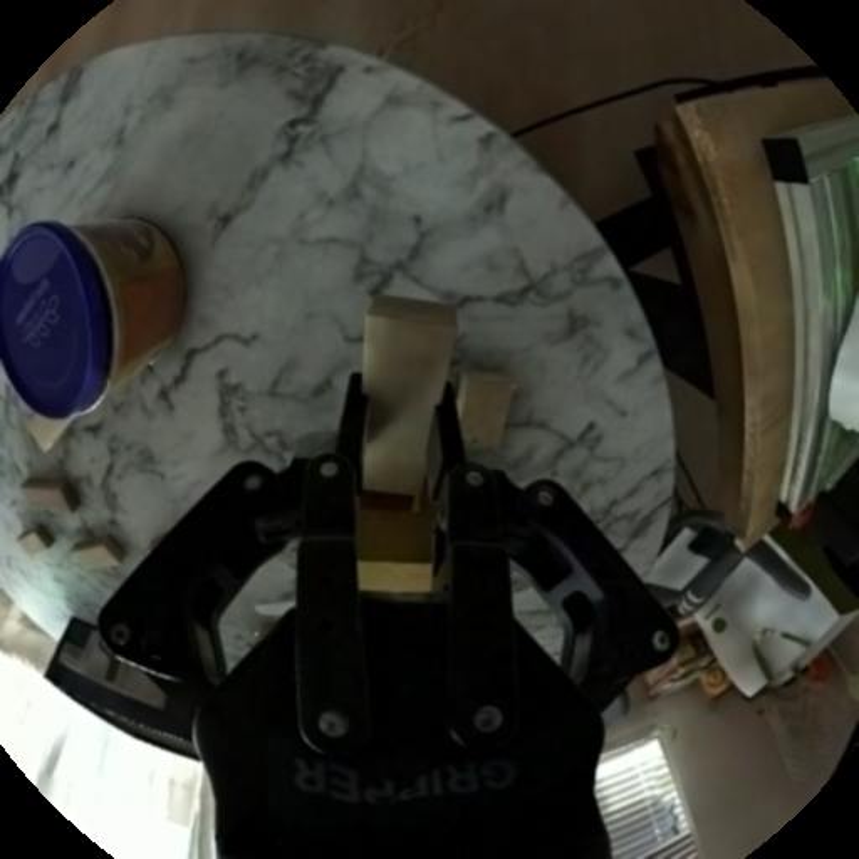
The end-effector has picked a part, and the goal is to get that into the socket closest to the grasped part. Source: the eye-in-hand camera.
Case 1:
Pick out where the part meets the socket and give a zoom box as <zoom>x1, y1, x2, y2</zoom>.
<zoom>200, 220, 540, 560</zoom>
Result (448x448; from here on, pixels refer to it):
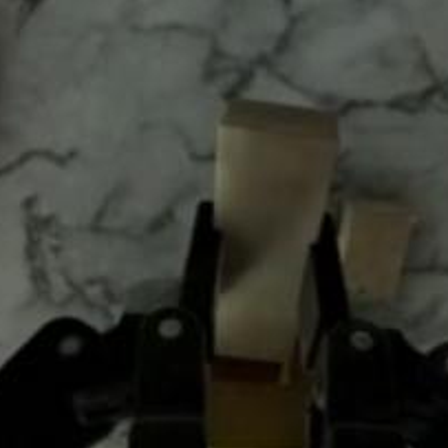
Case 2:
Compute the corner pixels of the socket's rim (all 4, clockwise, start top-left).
(210, 338), (288, 343), (290, 384), (207, 379)
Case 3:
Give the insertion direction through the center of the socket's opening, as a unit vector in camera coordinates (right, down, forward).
[-0.16, 0.69, 0.71]
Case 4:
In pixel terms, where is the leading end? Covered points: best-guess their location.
(252, 341)
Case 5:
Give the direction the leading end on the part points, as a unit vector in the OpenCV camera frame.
[-0.15, 0.72, 0.68]
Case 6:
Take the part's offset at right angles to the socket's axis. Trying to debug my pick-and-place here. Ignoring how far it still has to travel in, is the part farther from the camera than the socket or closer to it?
Farther
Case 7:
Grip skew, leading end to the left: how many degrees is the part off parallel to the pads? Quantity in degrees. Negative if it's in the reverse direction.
0
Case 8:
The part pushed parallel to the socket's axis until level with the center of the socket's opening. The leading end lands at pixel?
(250, 353)
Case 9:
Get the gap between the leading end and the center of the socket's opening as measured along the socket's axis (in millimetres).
6.7 mm
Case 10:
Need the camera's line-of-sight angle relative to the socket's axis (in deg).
34°
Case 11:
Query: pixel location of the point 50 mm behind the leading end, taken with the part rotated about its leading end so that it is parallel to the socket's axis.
(270, 217)
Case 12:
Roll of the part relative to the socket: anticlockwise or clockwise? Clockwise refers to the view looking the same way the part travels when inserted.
clockwise
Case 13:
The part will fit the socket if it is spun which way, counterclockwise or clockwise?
counterclockwise
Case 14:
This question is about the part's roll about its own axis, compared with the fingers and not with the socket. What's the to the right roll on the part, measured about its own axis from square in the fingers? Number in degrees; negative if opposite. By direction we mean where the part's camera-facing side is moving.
-5
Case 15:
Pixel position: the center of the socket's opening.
(249, 361)
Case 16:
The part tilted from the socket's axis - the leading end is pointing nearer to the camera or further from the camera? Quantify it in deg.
nearer, 3°
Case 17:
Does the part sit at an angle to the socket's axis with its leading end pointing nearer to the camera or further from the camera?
nearer
